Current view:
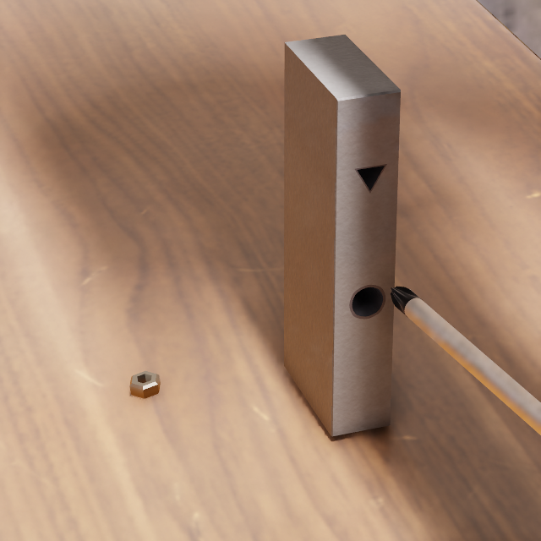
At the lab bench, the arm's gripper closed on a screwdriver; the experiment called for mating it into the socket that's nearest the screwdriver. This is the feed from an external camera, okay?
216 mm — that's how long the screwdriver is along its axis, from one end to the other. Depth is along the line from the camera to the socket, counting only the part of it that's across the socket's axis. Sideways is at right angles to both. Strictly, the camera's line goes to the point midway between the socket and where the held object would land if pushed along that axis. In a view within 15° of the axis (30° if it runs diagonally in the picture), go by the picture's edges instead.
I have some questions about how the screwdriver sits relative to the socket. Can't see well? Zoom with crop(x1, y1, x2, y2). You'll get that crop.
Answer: crop(320, 200, 460, 340)
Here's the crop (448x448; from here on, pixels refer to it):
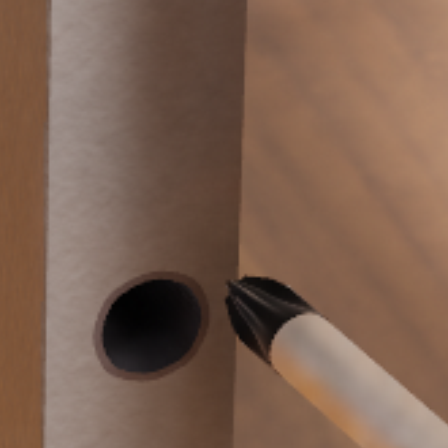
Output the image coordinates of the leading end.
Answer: [236, 288]
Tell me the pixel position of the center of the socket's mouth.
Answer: [151, 326]
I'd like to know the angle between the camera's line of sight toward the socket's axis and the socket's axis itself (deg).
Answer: 36
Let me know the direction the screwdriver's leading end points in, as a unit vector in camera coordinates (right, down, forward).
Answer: [-0.44, -0.42, 0.79]
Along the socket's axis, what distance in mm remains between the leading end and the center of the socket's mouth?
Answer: 9.8 mm
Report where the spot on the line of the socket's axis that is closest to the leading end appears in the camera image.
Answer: [193, 379]
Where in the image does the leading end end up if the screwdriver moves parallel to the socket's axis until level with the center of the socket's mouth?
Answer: [194, 236]
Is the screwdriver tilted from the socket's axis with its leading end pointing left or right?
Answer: left
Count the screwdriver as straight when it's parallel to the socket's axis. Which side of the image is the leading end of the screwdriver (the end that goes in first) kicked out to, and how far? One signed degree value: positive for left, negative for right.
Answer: 6°
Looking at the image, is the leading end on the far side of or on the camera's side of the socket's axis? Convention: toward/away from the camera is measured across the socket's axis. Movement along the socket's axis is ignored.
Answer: camera's side
